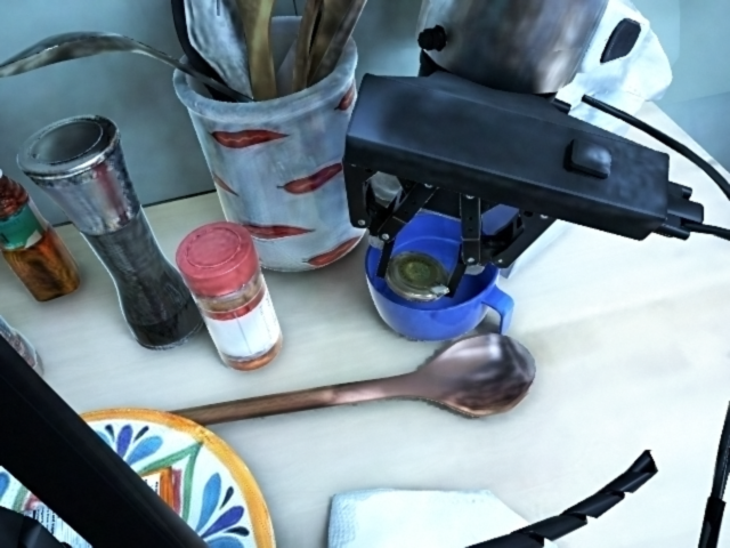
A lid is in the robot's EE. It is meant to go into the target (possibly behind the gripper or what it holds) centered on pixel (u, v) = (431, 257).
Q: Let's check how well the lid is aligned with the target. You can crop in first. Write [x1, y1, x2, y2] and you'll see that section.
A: [290, 150, 600, 460]
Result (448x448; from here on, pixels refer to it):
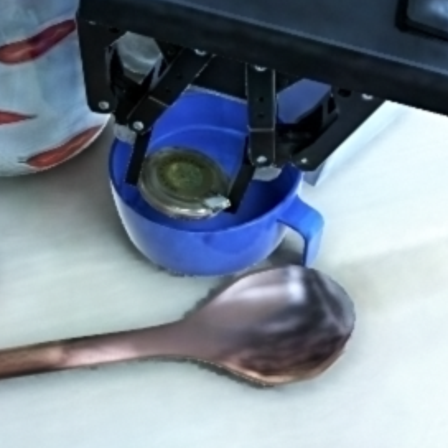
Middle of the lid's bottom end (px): (182, 185)
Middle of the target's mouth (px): (204, 156)
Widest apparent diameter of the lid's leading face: 95 px
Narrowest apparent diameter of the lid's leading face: 66 px
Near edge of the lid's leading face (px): (184, 220)
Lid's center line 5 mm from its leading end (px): (185, 178)
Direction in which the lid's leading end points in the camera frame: [-0.15, 0.70, 0.70]
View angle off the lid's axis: 46 degrees
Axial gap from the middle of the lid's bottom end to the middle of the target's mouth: 14 mm
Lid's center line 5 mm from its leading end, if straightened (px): (182, 179)
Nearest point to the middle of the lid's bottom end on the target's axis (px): (204, 138)
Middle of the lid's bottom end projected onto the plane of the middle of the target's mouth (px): (183, 203)
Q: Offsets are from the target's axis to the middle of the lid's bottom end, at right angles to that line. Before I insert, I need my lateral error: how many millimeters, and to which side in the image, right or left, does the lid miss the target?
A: 12 mm, left
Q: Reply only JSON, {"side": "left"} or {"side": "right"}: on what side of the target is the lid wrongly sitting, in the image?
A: {"side": "left"}
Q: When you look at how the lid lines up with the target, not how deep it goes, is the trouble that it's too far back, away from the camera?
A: No
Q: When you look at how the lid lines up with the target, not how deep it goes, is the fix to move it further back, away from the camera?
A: Yes
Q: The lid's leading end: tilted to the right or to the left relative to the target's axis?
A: Left
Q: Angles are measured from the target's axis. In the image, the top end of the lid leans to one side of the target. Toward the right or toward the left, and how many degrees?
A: Toward the right, 14°
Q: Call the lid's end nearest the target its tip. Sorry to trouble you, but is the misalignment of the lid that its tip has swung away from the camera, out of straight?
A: No
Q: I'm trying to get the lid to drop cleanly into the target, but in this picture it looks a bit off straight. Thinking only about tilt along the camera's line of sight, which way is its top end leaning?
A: Away from the camera
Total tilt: 15 degrees
